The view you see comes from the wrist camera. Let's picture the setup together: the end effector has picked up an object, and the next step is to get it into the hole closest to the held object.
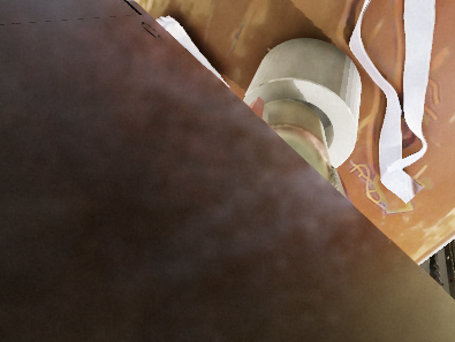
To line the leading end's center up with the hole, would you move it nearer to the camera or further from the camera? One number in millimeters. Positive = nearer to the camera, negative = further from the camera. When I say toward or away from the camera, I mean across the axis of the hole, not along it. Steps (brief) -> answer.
Leading end at (285, 136), hole at (295, 131)
Gap along the axis ≈ 6.8 mm
Pushed straight in, it lands at (287, 128)
Its miss has a component of 0.8 px nearer to the camera
Scale that way ≈ 1.57 px/mm
Offset = 0.8 / 1.57 = 0.5 mm
=> -0.5
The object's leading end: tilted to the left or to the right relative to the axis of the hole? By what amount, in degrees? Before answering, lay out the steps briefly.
Leading end at (285, 136)
10 mm back along its center line: (284, 143)
If it were straight, that would be at (281, 149)
The difference has a component of 1.8 px to the right
At about 2.14 px/mm, that's 1.8 / 2.14 = 0.8 mm
Its back end leans asin(0.8 / 10) = 5° that way, so its leading end points to the left
=> Left, 5°
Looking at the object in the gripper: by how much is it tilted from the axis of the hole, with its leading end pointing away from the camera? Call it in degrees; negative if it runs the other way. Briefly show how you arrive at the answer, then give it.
If it were straight, the object would be seen about 39° from end-on
It's seen about 19° from end-on
Its back end leans 39 - 19 = 20° nearer to the camera, so its leading end points further from the camera
=> 20
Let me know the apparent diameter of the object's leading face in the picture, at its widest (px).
78 px
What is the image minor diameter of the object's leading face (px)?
73 px
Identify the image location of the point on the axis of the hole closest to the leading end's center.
(292, 139)
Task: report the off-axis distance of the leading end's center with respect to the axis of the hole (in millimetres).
4.1 mm
